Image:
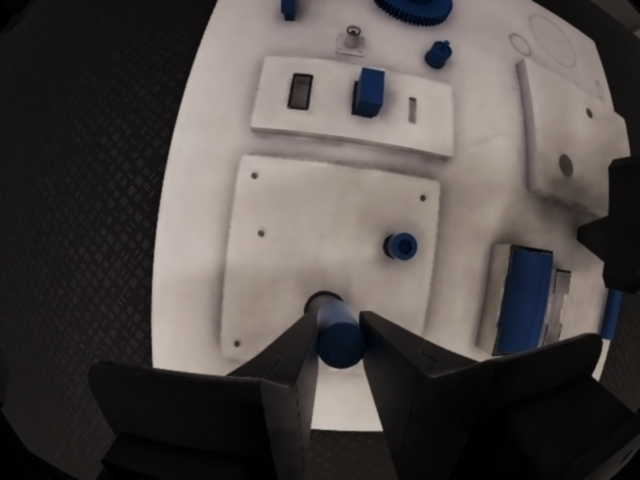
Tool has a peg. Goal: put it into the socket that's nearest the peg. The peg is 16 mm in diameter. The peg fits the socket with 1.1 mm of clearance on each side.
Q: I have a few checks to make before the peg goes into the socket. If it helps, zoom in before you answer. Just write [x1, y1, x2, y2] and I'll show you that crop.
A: [270, 270, 380, 380]
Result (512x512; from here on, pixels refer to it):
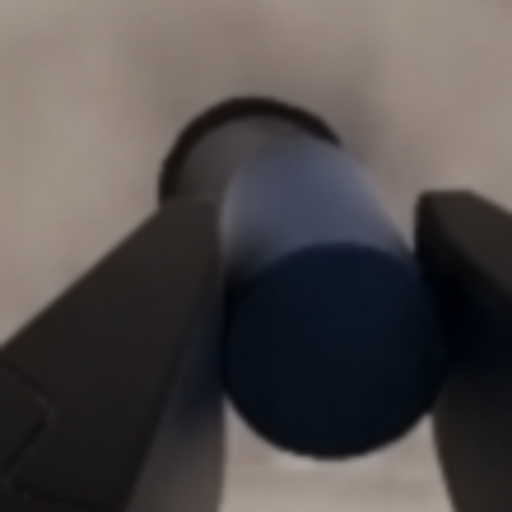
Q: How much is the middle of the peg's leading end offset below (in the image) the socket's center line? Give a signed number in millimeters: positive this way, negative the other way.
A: -1
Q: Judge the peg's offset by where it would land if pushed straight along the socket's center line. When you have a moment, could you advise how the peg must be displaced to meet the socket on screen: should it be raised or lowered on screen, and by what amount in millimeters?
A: Lowered, 1 mm
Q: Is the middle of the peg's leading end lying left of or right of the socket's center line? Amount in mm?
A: right, 4 mm
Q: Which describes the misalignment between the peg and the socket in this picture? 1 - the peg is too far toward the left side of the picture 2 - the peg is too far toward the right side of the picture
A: 2
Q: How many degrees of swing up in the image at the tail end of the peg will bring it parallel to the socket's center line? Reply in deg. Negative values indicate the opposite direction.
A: -3
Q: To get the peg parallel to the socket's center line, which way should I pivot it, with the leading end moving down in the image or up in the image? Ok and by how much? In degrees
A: up, 3 degrees
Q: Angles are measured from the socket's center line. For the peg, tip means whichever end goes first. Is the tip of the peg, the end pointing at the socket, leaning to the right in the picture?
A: Yes
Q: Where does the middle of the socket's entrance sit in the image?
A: [257, 196]
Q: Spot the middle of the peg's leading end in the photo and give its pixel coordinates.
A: [299, 212]
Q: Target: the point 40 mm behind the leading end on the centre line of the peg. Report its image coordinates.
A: [327, 321]
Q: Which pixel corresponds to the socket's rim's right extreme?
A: [340, 195]
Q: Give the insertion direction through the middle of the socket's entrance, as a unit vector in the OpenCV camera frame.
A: [-0.03, 0.00, 1.00]
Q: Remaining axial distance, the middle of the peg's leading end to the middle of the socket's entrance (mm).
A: Hard to tell from nearly end-on: about 0 to 14 mm. A look from the side would help.
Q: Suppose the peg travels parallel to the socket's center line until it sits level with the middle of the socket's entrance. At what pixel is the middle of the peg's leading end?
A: [292, 188]
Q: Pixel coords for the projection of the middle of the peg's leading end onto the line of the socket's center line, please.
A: [262, 220]
